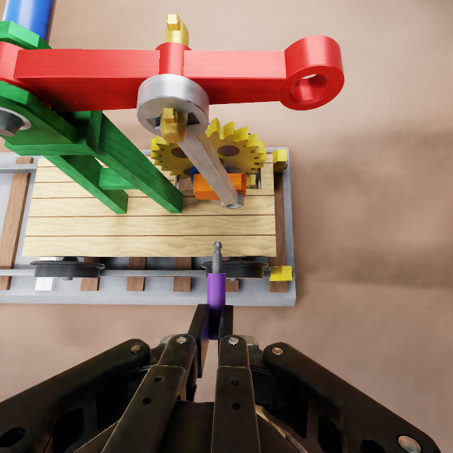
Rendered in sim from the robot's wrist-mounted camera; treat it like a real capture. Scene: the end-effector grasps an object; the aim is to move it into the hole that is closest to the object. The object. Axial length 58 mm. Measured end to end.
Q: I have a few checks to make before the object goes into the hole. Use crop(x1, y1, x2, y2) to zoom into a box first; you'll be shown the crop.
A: crop(170, 180, 280, 290)
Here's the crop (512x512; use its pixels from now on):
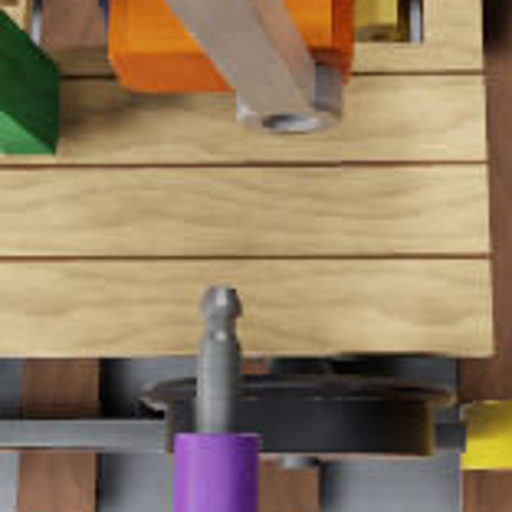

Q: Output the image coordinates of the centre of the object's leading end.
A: [220, 288]

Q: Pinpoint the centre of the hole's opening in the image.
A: [289, 121]

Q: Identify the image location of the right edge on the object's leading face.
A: [240, 288]

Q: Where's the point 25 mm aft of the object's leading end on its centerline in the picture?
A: [217, 474]

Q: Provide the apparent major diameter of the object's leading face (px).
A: 38 px

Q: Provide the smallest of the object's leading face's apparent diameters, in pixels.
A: 5 px

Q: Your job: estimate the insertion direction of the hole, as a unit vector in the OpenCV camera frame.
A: [0.00, -0.98, 0.20]

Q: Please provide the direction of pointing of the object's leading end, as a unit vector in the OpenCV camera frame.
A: [0.01, -0.98, 0.19]

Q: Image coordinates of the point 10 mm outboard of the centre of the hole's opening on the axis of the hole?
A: [289, 191]

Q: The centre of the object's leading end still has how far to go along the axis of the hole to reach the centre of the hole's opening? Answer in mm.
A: 23 mm

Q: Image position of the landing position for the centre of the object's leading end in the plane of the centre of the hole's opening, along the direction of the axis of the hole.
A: [222, 125]

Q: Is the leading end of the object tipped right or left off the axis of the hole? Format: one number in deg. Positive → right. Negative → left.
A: 1

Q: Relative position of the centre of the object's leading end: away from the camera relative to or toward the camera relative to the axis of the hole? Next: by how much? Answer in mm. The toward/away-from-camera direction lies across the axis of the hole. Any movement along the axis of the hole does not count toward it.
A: away, 2 mm
